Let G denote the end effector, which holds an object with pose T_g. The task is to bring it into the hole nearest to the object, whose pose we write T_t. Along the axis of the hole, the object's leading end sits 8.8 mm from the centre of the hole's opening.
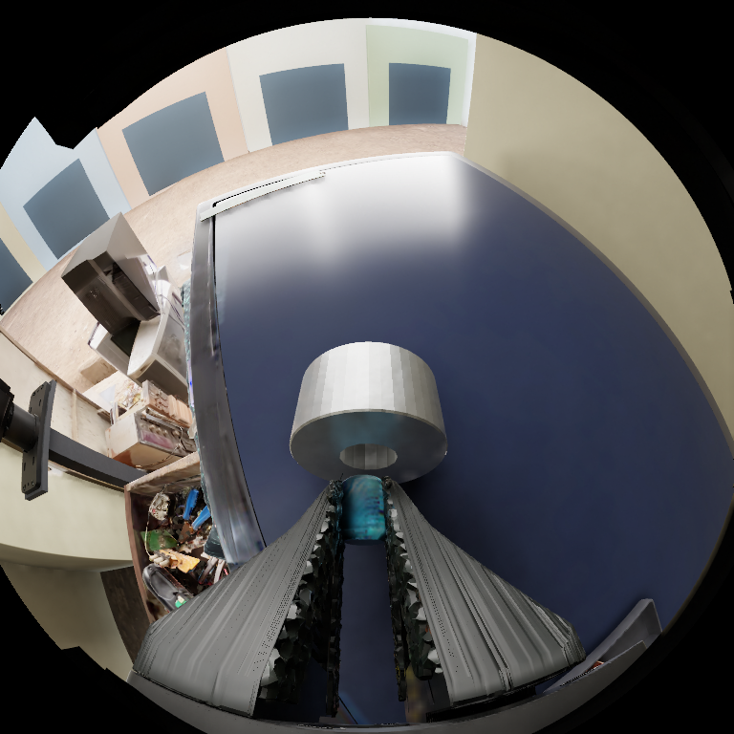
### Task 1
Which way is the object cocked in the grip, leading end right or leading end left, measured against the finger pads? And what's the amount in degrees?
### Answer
1.3 degrees right
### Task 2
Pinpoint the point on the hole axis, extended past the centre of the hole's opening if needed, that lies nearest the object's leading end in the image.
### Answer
(368, 479)
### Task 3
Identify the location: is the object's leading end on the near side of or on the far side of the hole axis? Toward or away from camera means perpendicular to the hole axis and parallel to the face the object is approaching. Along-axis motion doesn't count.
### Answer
far side
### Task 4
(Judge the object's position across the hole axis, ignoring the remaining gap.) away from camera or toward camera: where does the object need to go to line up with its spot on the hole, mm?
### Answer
toward camera, 1.9 mm
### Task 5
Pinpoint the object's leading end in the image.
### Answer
(363, 481)
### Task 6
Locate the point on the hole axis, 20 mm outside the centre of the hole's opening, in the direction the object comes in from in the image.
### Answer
(368, 510)
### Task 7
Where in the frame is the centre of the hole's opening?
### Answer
(368, 457)
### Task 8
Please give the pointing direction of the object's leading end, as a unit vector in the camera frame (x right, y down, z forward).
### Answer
[0.00, -0.69, 0.72]
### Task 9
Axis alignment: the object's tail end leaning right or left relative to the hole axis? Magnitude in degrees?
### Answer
0.4 degrees right
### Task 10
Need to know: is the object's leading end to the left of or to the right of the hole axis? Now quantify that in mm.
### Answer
1.6 mm left
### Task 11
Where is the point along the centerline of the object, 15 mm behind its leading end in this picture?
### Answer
(363, 522)
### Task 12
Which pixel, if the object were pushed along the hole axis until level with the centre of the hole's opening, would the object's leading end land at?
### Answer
(364, 460)
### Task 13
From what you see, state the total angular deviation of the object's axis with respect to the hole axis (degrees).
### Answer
0.7
